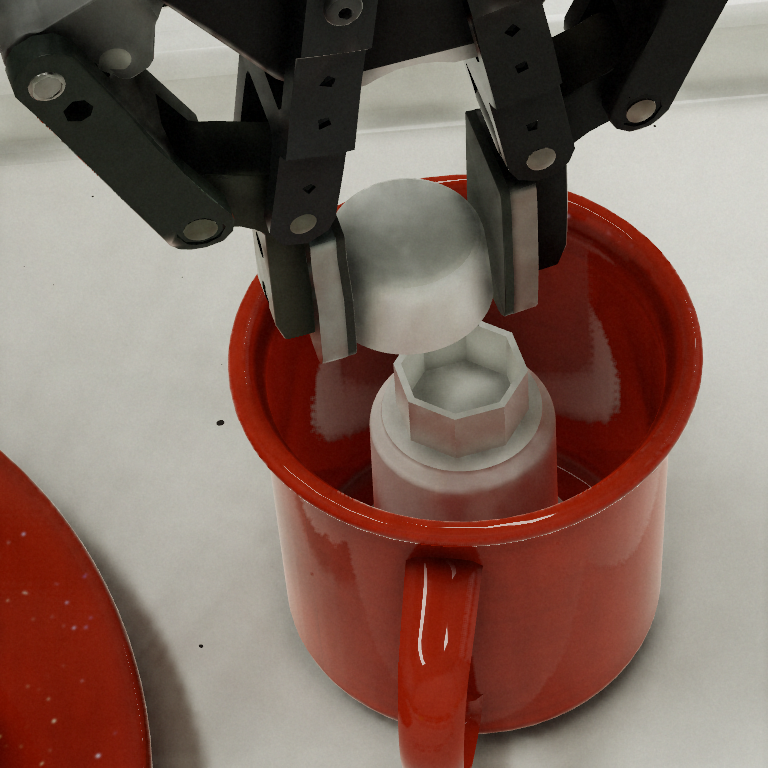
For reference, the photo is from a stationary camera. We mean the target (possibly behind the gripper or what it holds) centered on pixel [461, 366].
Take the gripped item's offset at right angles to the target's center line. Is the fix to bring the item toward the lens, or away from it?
Away from the lens, 4.7 mm.
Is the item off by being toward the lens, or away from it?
Toward the lens, 4.7 mm.
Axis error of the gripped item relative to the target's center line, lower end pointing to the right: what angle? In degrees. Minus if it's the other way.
+1
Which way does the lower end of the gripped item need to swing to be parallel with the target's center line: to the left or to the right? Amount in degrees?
left, 1°
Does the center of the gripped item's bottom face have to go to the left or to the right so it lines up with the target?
right
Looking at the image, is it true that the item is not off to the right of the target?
Yes
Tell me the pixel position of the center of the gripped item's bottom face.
(408, 287)
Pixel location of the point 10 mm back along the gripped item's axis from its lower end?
(405, 253)
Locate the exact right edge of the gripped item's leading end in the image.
(494, 282)
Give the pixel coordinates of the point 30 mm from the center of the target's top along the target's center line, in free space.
(457, 266)
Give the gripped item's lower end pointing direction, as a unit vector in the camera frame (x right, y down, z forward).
[0.06, 0.62, 0.79]
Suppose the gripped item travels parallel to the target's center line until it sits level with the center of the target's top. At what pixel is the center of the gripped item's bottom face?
(414, 387)
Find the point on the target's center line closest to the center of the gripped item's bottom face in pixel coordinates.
(457, 266)
